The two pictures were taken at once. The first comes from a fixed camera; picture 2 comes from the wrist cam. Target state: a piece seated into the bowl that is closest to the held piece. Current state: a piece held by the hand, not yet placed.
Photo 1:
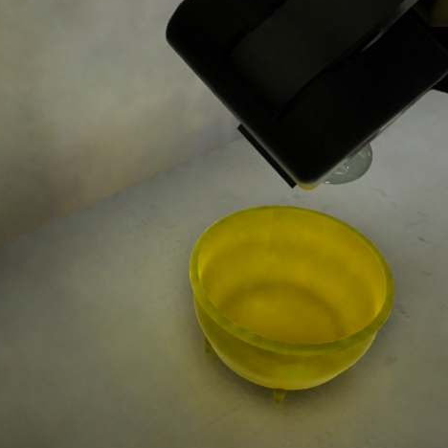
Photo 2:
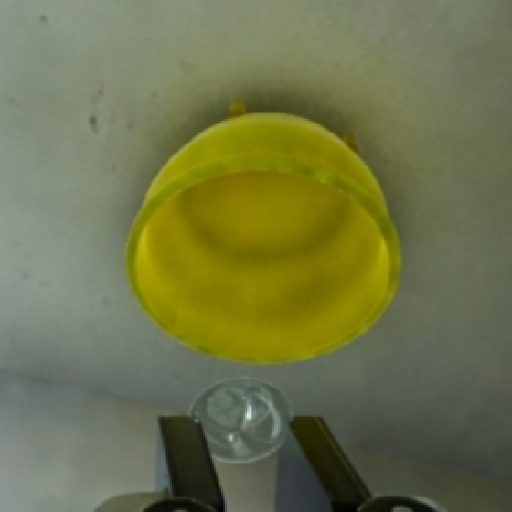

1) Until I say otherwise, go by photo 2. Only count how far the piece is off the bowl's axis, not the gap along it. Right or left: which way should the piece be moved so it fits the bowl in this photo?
right
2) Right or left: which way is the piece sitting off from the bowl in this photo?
left
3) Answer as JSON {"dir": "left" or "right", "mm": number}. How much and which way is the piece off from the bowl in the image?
{"dir": "left", "mm": 1.7}
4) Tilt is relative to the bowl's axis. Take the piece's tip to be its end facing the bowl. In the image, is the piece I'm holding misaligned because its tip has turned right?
No
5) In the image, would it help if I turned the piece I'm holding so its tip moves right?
Yes
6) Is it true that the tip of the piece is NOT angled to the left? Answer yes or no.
no
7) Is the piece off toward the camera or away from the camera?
toward the camera
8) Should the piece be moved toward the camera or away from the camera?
away from the camera
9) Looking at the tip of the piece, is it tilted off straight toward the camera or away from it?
Away
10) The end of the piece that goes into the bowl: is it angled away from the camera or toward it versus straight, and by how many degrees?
Away from the camera, 2.0°
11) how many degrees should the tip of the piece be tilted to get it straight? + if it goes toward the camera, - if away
+2.0°
